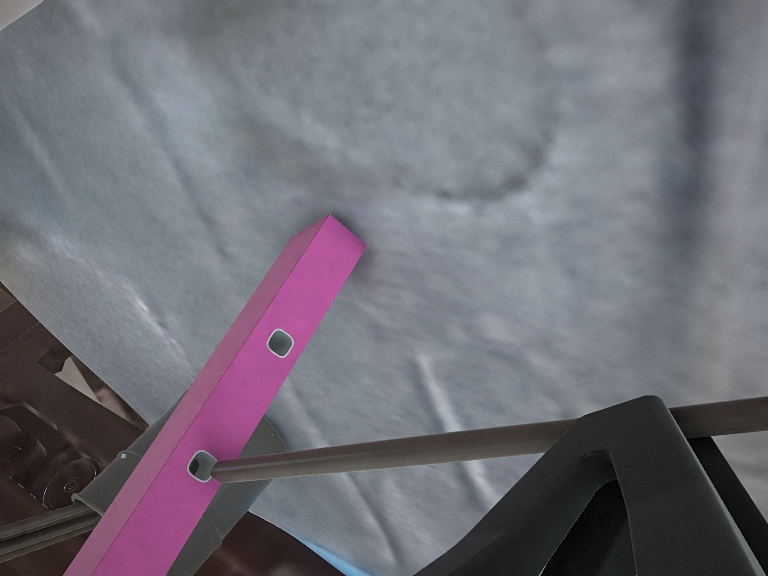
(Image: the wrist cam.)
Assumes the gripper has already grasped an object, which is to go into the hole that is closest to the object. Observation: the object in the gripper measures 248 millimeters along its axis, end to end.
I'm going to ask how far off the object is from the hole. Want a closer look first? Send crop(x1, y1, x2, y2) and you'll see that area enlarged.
crop(160, 410, 270, 520)
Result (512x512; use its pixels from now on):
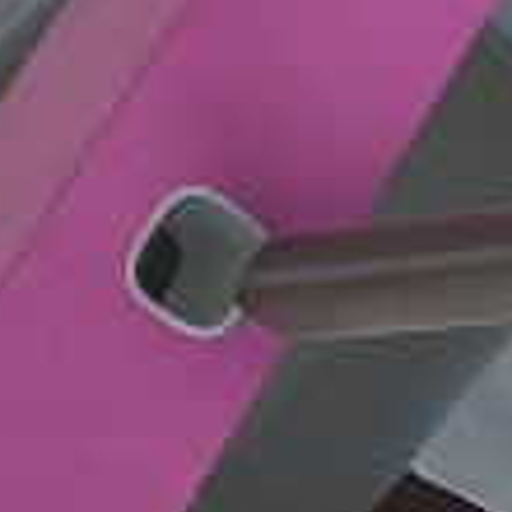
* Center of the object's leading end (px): [275, 289]
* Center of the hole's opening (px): [199, 261]
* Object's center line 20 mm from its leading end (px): [435, 272]
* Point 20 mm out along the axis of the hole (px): [306, 256]
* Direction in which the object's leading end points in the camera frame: [-0.63, 0.22, 0.75]
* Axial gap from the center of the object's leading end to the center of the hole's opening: 3.4 mm
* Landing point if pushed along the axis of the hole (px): [258, 289]
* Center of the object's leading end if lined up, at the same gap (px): [216, 260]
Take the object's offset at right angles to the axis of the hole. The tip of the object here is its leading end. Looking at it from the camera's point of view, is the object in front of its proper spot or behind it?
behind
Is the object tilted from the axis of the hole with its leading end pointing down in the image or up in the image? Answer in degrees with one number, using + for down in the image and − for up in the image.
2.0
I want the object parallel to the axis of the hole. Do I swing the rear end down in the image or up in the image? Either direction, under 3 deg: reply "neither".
neither
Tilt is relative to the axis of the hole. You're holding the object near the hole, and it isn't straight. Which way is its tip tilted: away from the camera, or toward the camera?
toward
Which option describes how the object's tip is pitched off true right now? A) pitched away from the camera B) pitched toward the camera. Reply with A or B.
B
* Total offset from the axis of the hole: 4.4 mm
